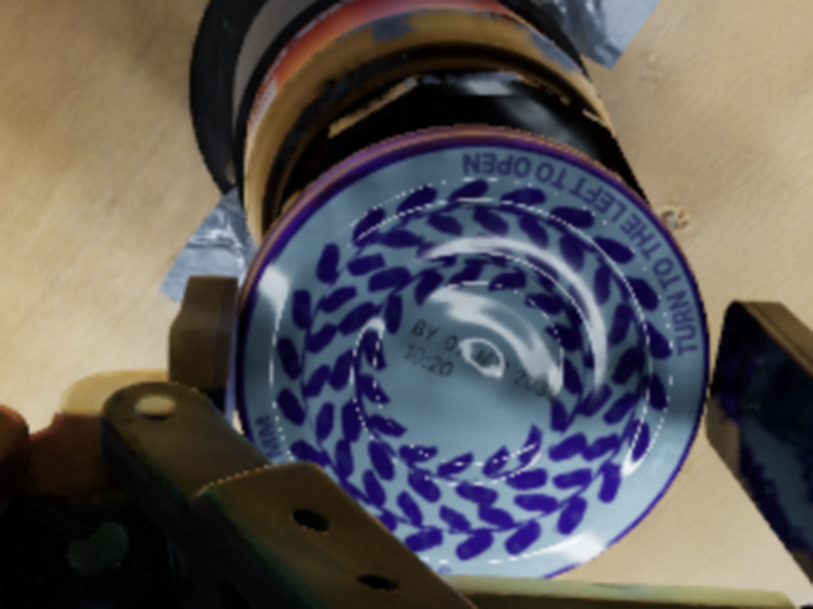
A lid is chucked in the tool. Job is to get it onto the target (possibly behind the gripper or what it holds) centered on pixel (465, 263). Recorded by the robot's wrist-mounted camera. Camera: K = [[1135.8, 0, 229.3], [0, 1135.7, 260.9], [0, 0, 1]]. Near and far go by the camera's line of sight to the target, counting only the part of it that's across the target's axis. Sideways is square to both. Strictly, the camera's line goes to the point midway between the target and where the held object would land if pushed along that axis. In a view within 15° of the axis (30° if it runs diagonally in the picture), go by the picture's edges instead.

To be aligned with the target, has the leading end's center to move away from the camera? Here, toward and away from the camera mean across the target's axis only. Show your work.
Leading end at (460, 357), target at (465, 263)
Gap along the axis ≈ 23.6 mm
Pushed straight on, it lands at (437, 296)
Its miss has a component of 20.7 px away from the camera
Scale that way ≈ 5.68 px/mm
Offset = 20.7 / 5.68 = 3.6 mm
Final answer: no
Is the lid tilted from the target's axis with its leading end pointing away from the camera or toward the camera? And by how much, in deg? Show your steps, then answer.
Leading end at (460, 357)
10 mm back along its center line: (473, 377)
If it were straight, that would be at (472, 388)
The difference has a component of 9.6 px toward the camera
At about 6.6 px/mm, that's 9.6 / 6.6 = 1.5 mm
Its tail end leans asin(1.5 / 10) = 9° that way, so its leading end points away from the camera
Final answer: away, 9 degrees
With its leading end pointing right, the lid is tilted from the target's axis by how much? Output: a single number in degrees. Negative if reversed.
-4
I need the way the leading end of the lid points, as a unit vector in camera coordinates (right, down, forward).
[0.02, -0.18, 0.98]
